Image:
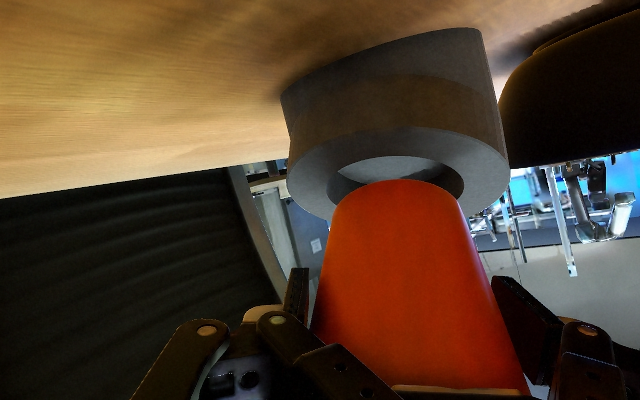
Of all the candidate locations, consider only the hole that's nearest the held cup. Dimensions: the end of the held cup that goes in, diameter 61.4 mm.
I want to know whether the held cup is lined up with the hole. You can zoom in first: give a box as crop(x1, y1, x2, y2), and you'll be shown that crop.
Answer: crop(200, 10, 590, 400)
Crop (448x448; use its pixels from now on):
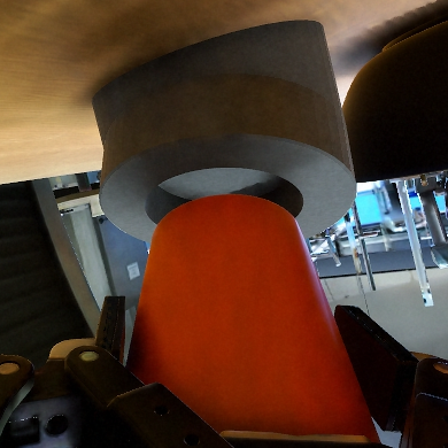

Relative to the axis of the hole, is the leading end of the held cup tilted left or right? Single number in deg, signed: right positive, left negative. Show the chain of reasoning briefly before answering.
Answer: Leading end at [224, 235]
50 mm back along its center line: [233, 360]
If it were straight, that would be at [227, 366]
The difference has a component of 5.6 px right
At about 3.02 px/mm, that's 5.6 / 3.02 = 1.9 mm
Its back end leans asin(1.9 / 50) = 2° that way, so its leading end points left
=> -2

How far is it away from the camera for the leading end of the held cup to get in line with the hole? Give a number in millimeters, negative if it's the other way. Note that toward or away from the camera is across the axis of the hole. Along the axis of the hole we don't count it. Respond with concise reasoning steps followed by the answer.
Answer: Leading end at [224, 235], hole at [221, 209]
Gap along the axis ≈ 15.4 mm
Pushed straight in, it lands at [223, 200]
Its miss has a component of 8.5 px toward the camera
Scale that way ≈ 1.11 px/mm
Offset = 8.5 / 1.11 = 7.7 mm
=> 7.7

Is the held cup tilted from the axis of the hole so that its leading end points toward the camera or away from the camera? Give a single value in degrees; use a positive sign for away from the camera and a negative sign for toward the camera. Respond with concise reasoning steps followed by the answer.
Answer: If it were straight, the held cup would be seen about 66° from end-on
It's seen about 56° from end-on
Its back end leans 66 - 56 = 10° toward the camera, so its leading end points away from the camera
=> 10

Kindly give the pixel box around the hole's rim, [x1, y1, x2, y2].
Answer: [144, 167, 303, 239]

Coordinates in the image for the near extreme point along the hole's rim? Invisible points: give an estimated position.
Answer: [220, 167]

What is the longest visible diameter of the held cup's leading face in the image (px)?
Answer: 140 px

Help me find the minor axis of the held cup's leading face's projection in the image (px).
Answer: 78 px

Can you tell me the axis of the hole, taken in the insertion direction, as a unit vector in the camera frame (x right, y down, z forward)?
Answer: [0.06, -0.90, 0.43]

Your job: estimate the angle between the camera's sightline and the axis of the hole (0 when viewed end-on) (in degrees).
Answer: 63°

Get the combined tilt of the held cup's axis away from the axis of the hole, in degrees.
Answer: 11°
